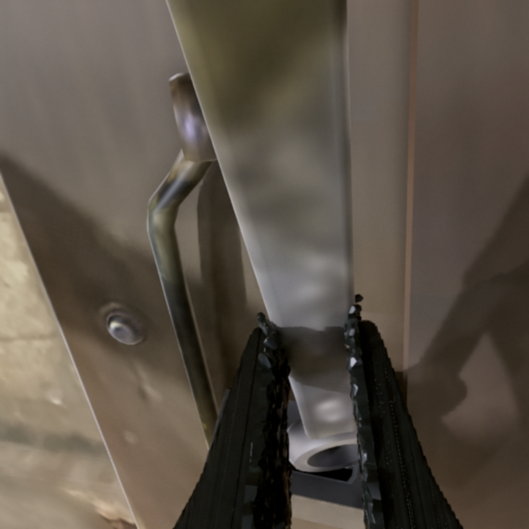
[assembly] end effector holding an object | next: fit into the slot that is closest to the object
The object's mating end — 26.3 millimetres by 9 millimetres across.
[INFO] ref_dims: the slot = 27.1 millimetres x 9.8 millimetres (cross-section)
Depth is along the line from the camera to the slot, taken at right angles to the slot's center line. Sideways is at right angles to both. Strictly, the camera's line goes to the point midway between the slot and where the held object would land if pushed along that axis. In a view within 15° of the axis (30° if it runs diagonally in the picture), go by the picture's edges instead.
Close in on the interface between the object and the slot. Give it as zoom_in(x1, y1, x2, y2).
zoom_in(220, 299, 450, 529)
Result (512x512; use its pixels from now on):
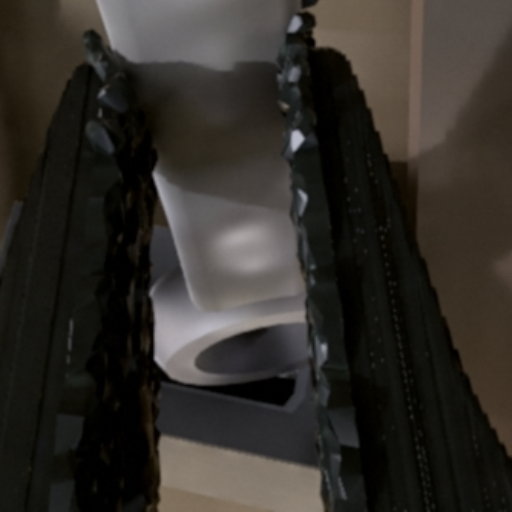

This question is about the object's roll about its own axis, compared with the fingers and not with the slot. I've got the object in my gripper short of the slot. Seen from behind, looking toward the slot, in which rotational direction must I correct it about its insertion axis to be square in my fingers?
Clockwise

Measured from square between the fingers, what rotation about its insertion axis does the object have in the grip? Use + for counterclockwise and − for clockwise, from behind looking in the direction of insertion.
10.6°

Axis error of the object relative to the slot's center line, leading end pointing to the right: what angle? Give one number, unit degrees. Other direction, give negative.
-3.4

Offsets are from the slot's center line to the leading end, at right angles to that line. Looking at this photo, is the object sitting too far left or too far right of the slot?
It's sitting too far right.

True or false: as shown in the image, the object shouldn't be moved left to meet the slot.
False

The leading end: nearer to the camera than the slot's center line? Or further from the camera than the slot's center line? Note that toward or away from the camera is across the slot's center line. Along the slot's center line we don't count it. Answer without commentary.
nearer

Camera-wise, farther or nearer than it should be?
Nearer

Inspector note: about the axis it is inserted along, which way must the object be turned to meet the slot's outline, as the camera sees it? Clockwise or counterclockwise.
clockwise

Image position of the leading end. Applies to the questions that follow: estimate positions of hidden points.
(261, 345)

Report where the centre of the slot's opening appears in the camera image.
(196, 349)

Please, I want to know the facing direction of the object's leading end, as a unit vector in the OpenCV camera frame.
[0.15, 0.55, 0.82]

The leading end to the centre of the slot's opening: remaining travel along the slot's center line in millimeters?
1.8 mm

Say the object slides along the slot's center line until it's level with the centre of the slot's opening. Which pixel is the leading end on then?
(263, 349)

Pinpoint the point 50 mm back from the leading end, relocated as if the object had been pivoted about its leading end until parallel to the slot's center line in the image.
(205, 206)
